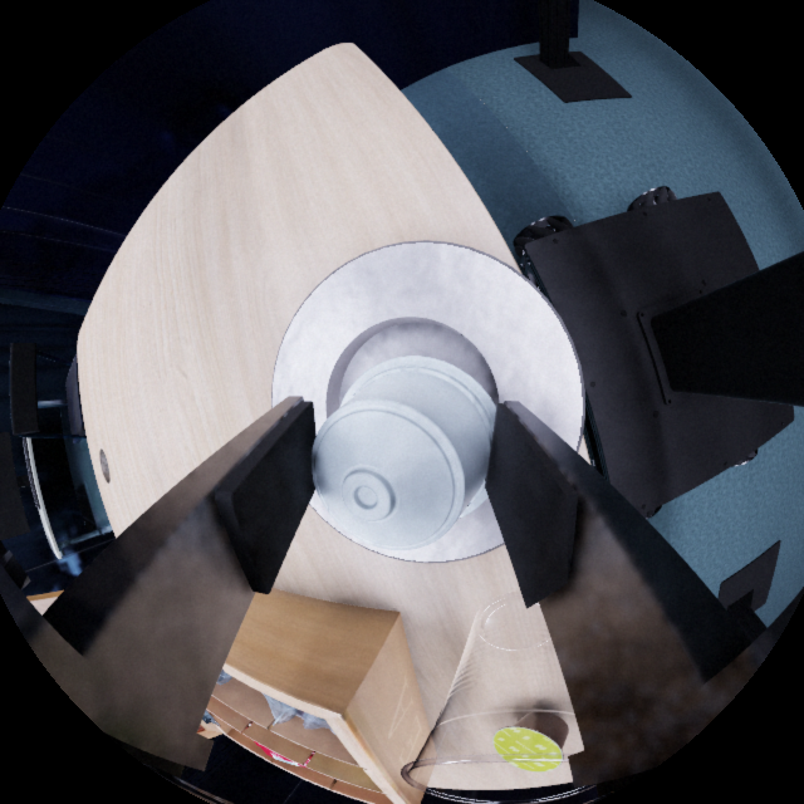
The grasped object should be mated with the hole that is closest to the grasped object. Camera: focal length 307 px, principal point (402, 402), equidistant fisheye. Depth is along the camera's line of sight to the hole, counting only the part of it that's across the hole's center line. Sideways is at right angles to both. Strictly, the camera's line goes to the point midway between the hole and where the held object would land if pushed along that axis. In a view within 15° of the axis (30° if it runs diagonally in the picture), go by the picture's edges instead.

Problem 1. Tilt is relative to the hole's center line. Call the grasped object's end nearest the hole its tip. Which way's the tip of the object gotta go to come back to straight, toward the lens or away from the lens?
Away
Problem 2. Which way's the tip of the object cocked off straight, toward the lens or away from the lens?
Toward
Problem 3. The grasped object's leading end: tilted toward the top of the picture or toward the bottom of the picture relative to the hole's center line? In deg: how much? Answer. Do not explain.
Up, 4 degrees
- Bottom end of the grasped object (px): (415, 445)
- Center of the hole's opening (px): (405, 409)
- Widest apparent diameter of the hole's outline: 181 px
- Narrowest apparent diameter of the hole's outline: 172 px
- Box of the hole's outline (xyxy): [325, 317, 499, 496]
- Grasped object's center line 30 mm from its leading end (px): (376, 486)
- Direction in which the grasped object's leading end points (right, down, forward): [0.32, -0.17, 0.93]
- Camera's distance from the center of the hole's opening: 9.9 cm
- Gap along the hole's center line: 4.8 mm
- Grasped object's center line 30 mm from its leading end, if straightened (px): (378, 474)
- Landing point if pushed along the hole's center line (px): (419, 442)
